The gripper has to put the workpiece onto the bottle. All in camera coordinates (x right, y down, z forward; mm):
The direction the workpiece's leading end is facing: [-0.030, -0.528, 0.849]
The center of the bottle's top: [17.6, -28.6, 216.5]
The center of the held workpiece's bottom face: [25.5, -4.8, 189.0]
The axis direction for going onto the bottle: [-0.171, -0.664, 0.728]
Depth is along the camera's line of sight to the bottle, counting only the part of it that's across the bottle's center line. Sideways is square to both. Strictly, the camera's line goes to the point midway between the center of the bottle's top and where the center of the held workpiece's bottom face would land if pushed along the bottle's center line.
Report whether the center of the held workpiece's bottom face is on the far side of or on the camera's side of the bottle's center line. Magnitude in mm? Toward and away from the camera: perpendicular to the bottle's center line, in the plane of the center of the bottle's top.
Camera's side, 0.3 mm
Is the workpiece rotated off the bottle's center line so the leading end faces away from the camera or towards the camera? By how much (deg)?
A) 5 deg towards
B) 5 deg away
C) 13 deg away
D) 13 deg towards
C
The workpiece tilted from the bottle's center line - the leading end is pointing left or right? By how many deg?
Right, 4 deg
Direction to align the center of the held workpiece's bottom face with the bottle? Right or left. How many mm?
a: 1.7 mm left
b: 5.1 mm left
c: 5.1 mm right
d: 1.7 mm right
a
